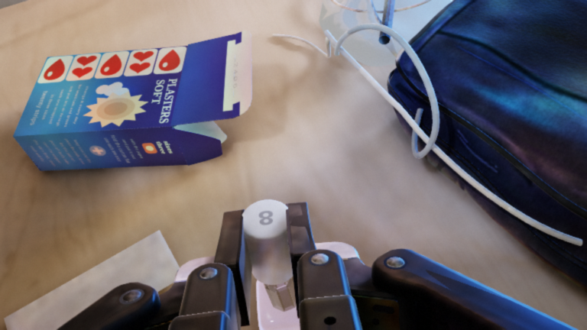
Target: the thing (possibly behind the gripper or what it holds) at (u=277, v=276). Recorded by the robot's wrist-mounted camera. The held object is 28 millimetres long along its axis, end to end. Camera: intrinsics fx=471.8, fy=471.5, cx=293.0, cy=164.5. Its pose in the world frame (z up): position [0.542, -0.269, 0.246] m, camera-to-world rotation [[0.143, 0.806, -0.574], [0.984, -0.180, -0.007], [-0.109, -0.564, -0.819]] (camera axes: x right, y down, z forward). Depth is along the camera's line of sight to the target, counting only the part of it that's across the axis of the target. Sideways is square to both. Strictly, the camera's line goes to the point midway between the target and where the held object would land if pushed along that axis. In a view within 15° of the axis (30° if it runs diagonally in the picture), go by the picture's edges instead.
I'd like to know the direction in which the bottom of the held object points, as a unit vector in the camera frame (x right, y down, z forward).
[0.07, 0.71, 0.70]
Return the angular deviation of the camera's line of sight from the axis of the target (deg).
23
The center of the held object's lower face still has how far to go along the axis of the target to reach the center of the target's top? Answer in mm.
15.8 mm
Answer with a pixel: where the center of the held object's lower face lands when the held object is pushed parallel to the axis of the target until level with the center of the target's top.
(279, 279)
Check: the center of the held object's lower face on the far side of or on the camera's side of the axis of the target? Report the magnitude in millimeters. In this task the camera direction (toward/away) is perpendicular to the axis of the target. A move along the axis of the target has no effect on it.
1.7 mm to the camera's side
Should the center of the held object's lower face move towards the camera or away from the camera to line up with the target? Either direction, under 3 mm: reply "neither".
neither
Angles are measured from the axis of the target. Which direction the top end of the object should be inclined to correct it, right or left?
It should be inclined to the left.
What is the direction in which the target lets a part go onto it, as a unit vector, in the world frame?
[0.00, 0.00, -1.00]
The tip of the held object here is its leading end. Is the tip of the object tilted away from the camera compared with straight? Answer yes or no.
no
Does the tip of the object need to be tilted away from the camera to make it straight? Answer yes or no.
yes
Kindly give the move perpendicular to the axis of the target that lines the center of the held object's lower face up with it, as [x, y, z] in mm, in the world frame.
[-1.5, -0.7, 0.0]
